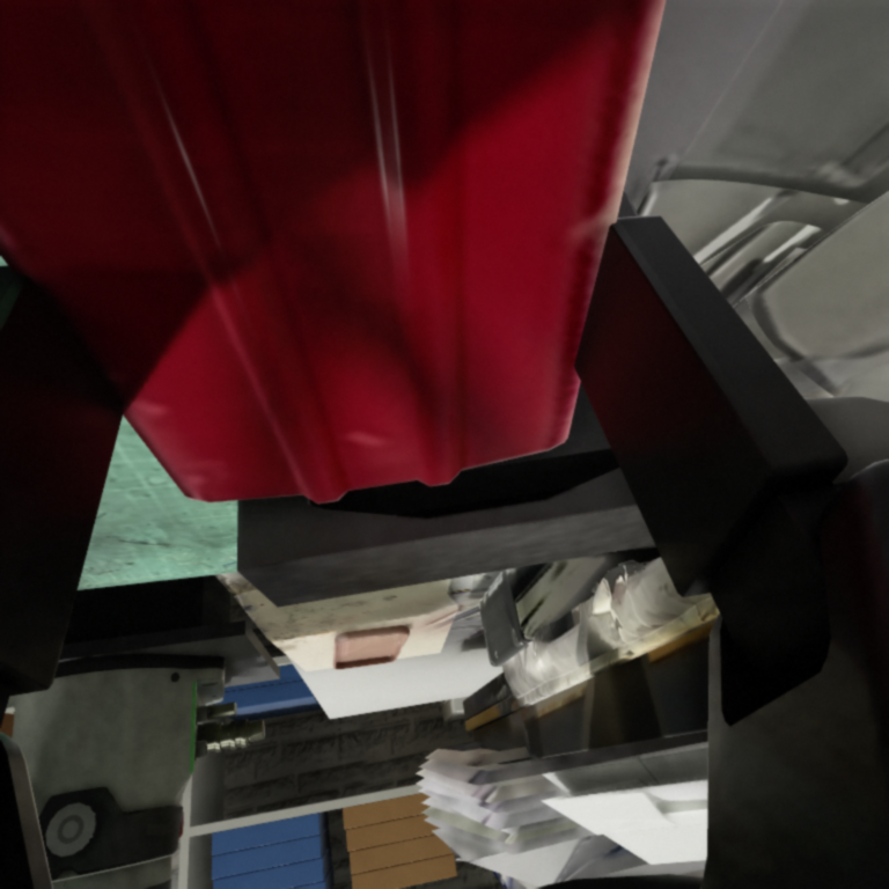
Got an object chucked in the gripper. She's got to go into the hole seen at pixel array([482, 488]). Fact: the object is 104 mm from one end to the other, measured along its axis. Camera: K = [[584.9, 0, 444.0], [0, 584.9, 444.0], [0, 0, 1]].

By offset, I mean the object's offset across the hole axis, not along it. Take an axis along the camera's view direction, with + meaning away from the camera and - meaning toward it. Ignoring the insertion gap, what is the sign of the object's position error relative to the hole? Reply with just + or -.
-
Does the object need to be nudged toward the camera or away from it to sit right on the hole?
Away from it
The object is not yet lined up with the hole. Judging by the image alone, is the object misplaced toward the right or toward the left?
Toward the left
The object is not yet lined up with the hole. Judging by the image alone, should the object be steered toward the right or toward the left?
Toward the right
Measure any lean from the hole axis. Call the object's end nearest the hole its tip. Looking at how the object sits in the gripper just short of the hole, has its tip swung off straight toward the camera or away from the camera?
Its tip has swung 7.0° toward the camera.
